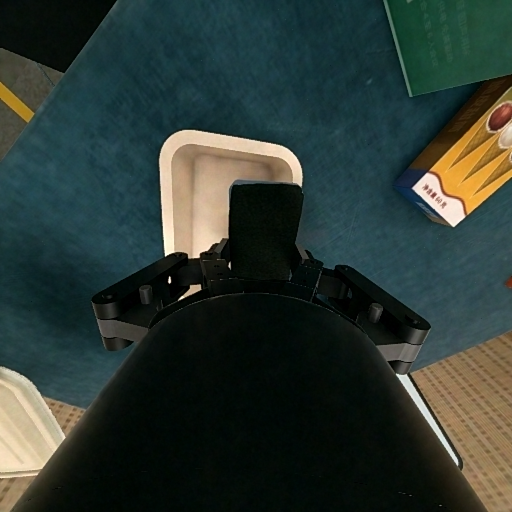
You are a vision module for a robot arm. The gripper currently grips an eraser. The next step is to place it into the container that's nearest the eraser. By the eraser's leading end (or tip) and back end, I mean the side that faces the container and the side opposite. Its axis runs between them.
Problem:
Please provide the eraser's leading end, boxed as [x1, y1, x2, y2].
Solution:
[232, 177, 301, 284]

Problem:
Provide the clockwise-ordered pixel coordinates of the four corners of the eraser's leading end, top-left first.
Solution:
(232, 177), (301, 183), (282, 284), (233, 280)

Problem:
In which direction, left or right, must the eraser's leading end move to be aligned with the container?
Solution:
Left

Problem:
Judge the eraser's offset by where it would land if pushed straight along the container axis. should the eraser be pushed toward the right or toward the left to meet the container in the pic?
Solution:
toward the left

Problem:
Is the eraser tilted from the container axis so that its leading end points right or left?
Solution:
Right

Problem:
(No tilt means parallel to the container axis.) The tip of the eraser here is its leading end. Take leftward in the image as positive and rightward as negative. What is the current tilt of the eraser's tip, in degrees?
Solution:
-8°

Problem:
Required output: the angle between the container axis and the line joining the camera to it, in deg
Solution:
25

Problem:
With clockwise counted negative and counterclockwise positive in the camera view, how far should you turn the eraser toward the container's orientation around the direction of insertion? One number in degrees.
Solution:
-6°

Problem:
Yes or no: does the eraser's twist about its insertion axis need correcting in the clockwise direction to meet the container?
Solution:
Yes

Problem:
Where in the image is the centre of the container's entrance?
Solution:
(227, 239)

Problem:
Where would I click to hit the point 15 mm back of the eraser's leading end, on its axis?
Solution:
(261, 249)

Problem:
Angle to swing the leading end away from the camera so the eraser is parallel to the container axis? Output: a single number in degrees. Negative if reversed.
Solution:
5

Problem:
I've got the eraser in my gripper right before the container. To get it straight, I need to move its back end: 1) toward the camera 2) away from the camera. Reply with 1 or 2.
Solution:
1

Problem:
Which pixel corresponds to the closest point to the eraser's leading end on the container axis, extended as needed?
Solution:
(226, 244)

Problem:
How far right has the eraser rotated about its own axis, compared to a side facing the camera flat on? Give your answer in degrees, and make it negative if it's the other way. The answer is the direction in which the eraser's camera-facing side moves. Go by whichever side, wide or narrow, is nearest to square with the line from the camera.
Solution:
2

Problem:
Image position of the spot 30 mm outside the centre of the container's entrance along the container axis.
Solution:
(225, 254)

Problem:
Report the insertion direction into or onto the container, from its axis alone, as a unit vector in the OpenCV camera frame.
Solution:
[-0.09, -0.49, 0.87]

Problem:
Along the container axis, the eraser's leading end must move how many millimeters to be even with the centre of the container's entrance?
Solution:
11.3 mm

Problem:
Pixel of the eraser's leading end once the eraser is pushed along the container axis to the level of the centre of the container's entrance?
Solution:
(260, 235)
